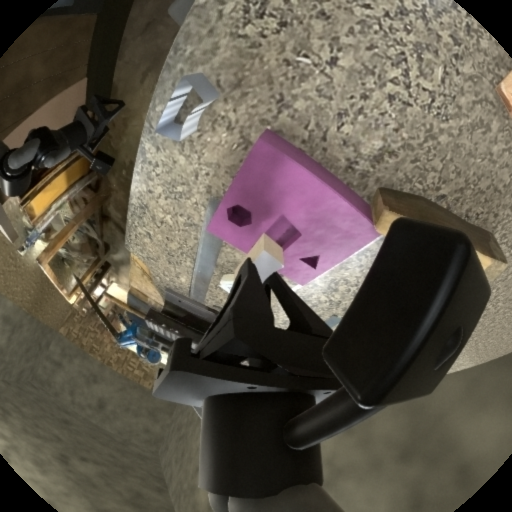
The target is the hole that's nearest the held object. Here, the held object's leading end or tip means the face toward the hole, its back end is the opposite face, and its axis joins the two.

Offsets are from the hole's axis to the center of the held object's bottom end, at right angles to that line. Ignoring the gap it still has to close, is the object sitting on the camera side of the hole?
No

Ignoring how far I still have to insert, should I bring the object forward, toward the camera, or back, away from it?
I should bring it forward.

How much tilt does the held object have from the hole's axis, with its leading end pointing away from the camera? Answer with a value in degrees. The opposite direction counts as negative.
6.8

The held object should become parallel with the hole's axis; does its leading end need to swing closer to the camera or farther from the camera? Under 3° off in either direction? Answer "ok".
Closer

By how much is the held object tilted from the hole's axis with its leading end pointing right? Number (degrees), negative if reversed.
-13.5

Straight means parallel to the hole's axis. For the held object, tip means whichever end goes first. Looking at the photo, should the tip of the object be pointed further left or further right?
It should be pointed further right.

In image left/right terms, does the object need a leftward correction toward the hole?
No

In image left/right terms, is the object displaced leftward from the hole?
Yes

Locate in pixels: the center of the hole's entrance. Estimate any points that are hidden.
[277, 239]

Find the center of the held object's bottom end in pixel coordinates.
[259, 258]

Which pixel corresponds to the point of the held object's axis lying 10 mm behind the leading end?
[259, 267]

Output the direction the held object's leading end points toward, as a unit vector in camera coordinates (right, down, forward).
[0.02, -0.71, 0.70]

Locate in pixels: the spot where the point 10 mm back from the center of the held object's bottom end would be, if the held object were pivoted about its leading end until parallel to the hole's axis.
[255, 267]

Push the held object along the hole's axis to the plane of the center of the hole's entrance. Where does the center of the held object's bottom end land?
[266, 238]
